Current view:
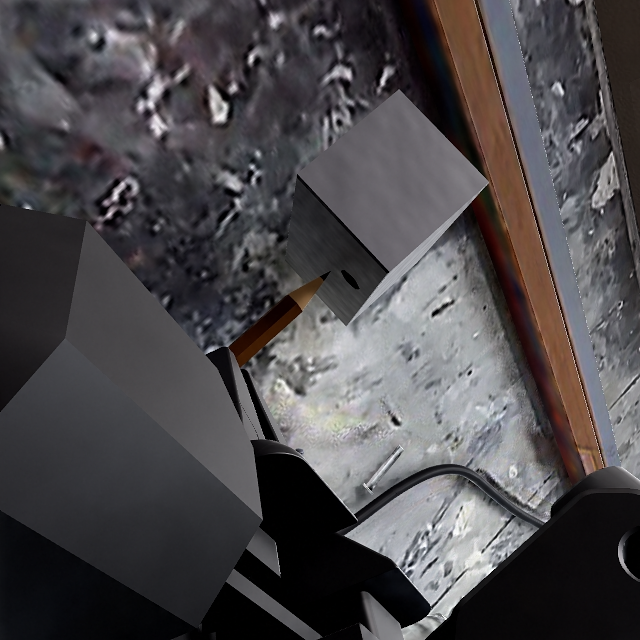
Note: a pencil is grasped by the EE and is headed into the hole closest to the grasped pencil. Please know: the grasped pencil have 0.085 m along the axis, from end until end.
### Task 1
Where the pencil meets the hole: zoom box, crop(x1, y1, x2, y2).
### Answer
crop(250, 220, 420, 390)
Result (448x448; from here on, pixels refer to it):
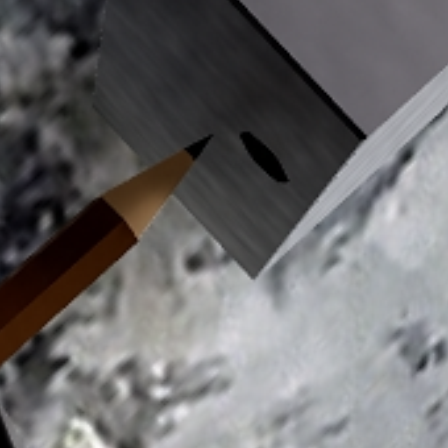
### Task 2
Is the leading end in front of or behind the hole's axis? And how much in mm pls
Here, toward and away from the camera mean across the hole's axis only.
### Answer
Behind, 3 mm
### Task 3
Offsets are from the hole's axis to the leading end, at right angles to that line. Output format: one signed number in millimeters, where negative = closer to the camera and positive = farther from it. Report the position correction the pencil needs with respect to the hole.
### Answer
-3
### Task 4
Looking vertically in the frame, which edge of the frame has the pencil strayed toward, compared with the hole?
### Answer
The top edge
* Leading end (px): [214, 133]
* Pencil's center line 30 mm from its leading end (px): [17, 308]
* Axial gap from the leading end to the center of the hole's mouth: 2 mm
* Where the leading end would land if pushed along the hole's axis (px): [224, 123]
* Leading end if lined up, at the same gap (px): [253, 167]
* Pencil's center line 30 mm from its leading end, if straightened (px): [15, 307]
